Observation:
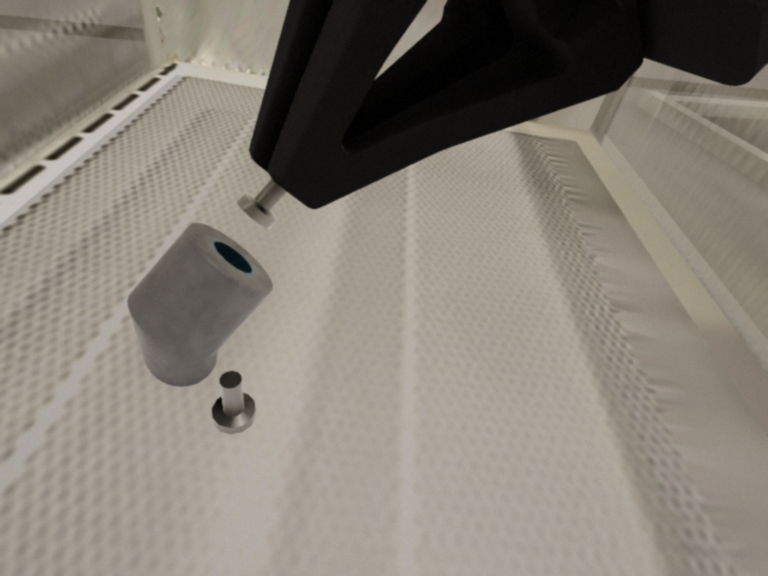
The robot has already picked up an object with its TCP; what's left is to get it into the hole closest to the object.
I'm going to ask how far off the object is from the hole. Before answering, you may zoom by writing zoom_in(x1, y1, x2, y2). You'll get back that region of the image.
zoom_in(150, 160, 280, 290)
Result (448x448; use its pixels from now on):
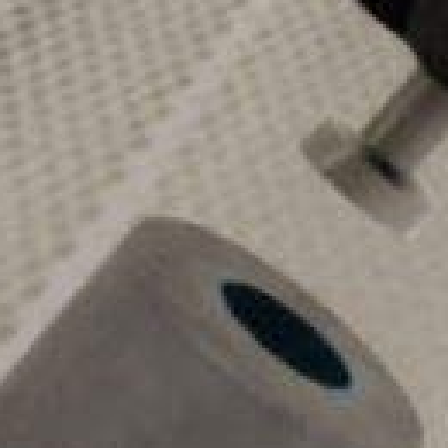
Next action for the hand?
Shift the object 0.003 m to the right. Then guide it straight in.
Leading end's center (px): (357, 188)
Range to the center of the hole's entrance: 11.0 cm
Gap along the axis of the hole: 0.010 m
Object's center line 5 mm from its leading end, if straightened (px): (408, 130)
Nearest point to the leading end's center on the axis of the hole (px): (391, 218)
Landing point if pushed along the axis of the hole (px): (254, 305)
